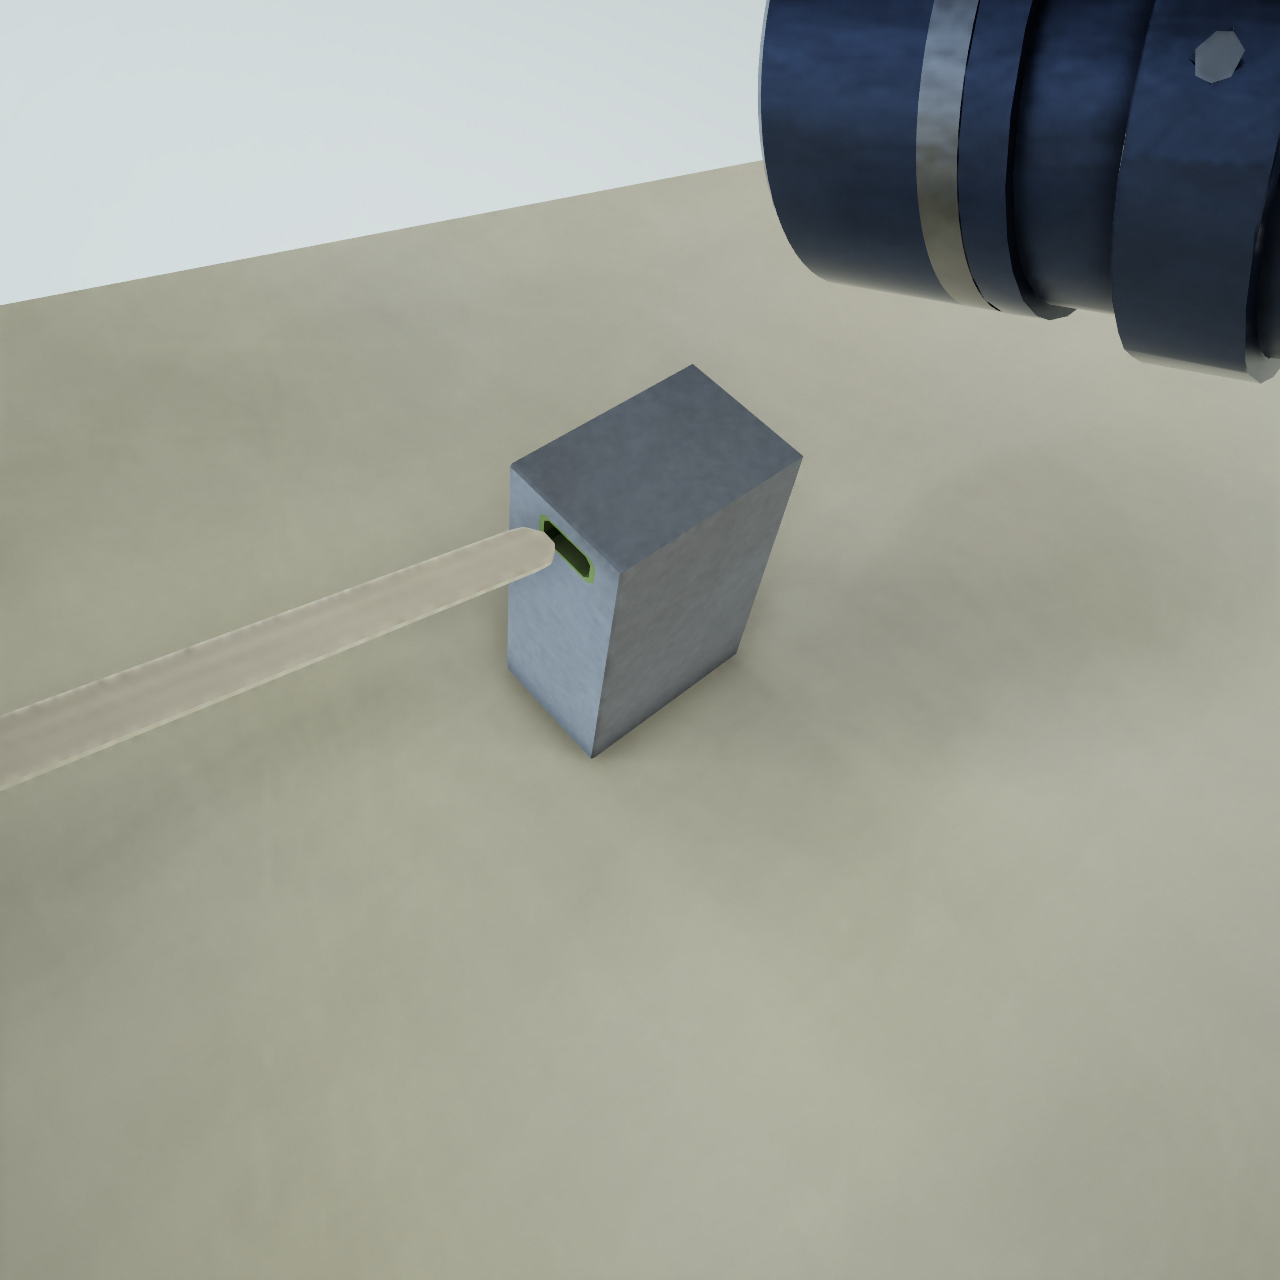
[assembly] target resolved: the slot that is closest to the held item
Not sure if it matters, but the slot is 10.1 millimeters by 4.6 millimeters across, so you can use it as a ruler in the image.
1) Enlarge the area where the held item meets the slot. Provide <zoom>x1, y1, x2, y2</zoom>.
<zoom>350, 350, 690, 690</zoom>
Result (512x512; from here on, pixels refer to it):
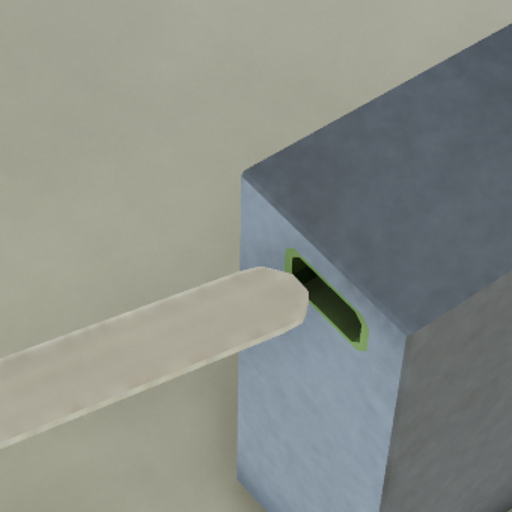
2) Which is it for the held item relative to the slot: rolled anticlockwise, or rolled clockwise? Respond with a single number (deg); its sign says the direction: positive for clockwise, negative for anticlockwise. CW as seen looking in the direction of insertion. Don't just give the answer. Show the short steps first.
Across its leading end, its midline runs from [278, 266] to [317, 309]
Matched to the slot, that would run from [277, 268] to [318, 307]
So it's rolled about 5° clockwise
Answer: +5
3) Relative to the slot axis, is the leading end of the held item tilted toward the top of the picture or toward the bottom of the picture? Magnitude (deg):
down, 8 degrees
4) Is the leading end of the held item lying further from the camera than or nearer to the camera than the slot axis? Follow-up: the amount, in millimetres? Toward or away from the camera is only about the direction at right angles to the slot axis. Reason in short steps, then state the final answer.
Leading end at [297, 288], slot at [325, 299]
Gap along the axis ≈ 4.3 mm
Pushed straight in, it lands at [334, 265]
Its miss has a component of 25.0 px nearer to the camera
Scale that way ≈ 4.71 px/mm
Offset = 25.0 / 4.71 = 5.3 mm
Answer: nearer, 5.3 mm
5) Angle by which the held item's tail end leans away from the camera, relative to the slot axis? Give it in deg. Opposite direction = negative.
-15
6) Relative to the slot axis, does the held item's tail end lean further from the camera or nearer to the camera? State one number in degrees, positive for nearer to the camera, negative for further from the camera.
+15
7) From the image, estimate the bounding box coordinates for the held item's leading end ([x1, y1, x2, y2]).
[277, 263, 318, 313]
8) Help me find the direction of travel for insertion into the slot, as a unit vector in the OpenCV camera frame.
[0.74, -0.51, 0.44]
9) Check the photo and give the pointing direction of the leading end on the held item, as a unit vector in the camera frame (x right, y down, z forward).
[0.67, -0.34, 0.66]
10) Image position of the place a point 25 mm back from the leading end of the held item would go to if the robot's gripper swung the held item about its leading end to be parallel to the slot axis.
[63, 429]
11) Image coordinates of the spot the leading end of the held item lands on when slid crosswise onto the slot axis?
[290, 321]
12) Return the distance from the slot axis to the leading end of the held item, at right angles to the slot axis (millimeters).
5.8 mm
